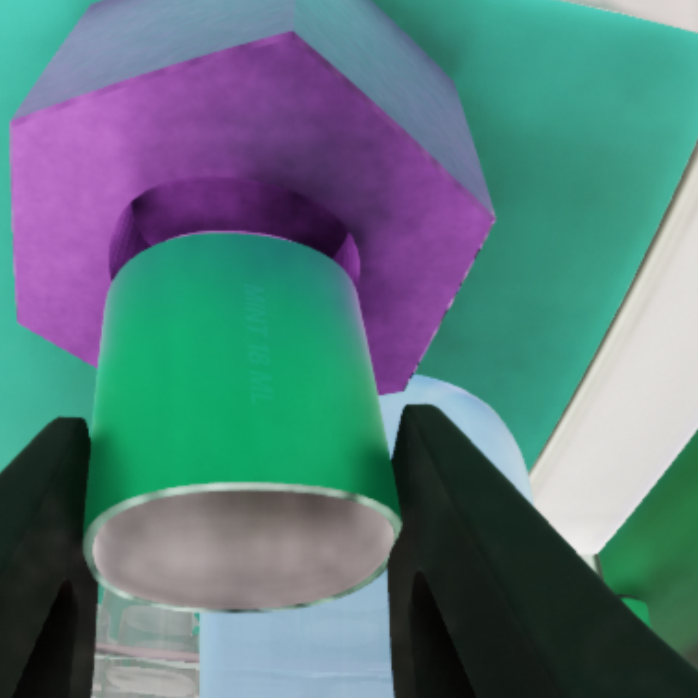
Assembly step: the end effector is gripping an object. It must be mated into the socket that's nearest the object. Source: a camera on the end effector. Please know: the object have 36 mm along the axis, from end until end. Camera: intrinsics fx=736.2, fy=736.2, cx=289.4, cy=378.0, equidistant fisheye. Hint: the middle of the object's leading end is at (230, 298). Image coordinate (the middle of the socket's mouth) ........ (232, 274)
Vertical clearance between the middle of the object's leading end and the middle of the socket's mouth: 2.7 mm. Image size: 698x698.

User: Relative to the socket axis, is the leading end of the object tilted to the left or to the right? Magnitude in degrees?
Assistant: Left, 7°
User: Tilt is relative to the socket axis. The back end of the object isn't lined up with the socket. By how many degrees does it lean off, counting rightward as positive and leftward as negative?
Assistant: +7°
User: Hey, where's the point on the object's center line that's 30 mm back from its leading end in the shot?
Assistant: (240, 511)
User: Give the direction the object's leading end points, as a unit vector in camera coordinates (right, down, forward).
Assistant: [-0.08, -0.77, 0.63]
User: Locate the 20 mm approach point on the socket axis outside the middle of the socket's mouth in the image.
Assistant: (215, 398)
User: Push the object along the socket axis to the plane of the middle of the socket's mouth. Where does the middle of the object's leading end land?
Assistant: (232, 283)
